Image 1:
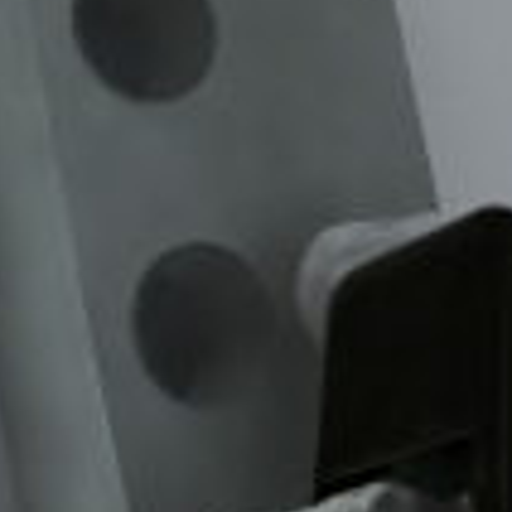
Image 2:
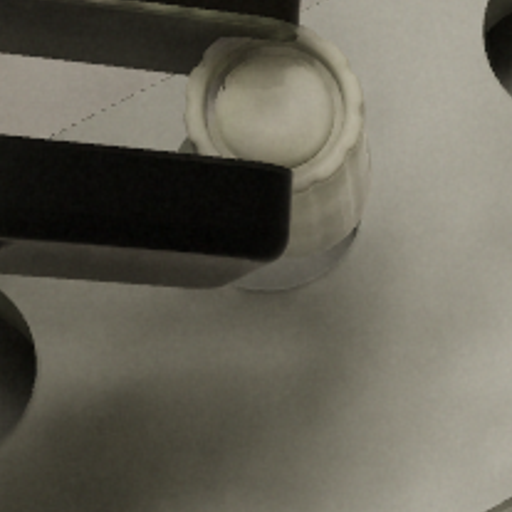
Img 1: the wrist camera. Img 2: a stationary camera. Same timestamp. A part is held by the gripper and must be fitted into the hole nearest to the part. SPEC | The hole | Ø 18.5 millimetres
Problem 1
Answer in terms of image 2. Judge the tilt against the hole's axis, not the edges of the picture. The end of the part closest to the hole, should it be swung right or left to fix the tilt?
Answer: It should be swung left.

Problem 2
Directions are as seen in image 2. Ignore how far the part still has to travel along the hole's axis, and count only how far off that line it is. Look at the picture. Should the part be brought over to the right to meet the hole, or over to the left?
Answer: left

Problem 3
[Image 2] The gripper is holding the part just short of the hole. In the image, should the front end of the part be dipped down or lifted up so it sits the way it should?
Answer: down

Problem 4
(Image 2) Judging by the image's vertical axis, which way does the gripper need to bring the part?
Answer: Up

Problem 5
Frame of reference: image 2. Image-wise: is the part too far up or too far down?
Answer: Too far down

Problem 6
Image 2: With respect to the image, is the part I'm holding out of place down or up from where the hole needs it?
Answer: down
